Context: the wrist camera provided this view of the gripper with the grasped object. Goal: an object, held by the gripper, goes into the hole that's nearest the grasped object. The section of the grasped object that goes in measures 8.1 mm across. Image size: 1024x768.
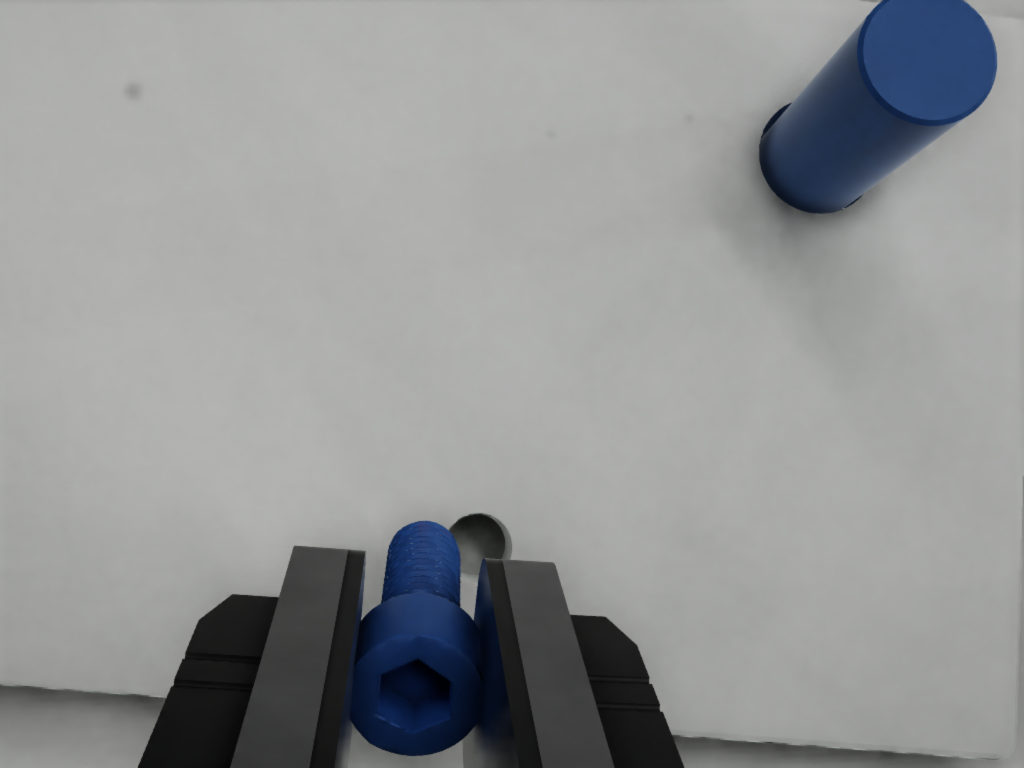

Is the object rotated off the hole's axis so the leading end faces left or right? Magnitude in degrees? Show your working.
Leading end at (424, 553)
20 mm back along its center line: (417, 649)
If it were straight, that would be at (421, 562)
The difference has a component of 2.8 px left
At about 10.48 px/mm, that's 2.8 / 10.48 = 0.3 mm
Its tail end leans asin(0.3 / 20) = 1° that way, so its leading end points right
Answer: 1 degree right
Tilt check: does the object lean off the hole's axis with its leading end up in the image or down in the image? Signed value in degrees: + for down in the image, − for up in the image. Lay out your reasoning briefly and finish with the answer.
Leading end at (424, 553)
20 mm back along its center line: (417, 649)
If it were straight, that would be at (421, 562)
The difference has a component of 88.5 px down in the image
At about 10.61 px/mm, that's 88.5 / 10.61 = 8.3 mm
Its tail end leans asin(8.3 / 20) = 25° that way, so its leading end points up in the image
Answer: -25
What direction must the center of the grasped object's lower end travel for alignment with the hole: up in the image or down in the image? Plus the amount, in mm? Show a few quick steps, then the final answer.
Leading end at (424, 553), hole at (477, 547)
Gap along the axis ≈ 23.7 mm
Pushed straight in, it lands at (426, 546)
Its miss has a component of 1.2 px up in the image
Scale that way ≈ 7.53 px/mm
Offset = 1.2 / 7.53 = 0.2 mm
Answer: 0.2 mm down
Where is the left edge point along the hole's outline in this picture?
(444, 547)
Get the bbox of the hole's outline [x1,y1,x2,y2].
[444, 514, 510, 581]
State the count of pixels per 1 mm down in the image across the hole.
7.5
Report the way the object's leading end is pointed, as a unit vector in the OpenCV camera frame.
[-0.04, -0.31, 0.95]
